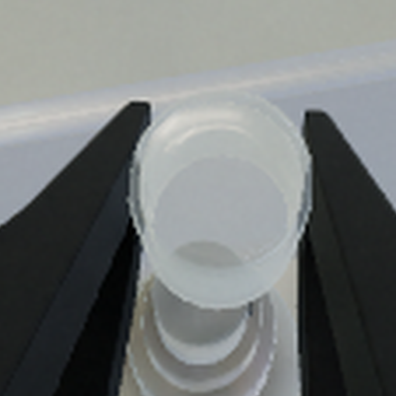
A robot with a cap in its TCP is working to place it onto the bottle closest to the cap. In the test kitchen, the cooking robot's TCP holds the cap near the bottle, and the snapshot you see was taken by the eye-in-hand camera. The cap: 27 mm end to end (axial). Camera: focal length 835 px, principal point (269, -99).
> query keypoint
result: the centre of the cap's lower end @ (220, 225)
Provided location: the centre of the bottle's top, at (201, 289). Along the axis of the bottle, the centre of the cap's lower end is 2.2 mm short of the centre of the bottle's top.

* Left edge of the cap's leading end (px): (143, 225)
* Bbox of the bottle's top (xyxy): [152, 238, 250, 343]
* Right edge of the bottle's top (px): (251, 288)
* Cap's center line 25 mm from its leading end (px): (221, 179)
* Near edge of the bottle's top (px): (200, 344)
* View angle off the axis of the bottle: 14 degrees
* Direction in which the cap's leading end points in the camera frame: [-0.05, 0.54, 0.84]
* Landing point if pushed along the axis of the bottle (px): (220, 230)
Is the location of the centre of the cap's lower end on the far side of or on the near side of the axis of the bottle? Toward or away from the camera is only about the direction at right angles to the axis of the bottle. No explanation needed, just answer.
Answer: Far side
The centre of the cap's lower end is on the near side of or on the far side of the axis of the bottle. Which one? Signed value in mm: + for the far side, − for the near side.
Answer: 7.8
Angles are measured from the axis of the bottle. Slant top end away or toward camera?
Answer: away
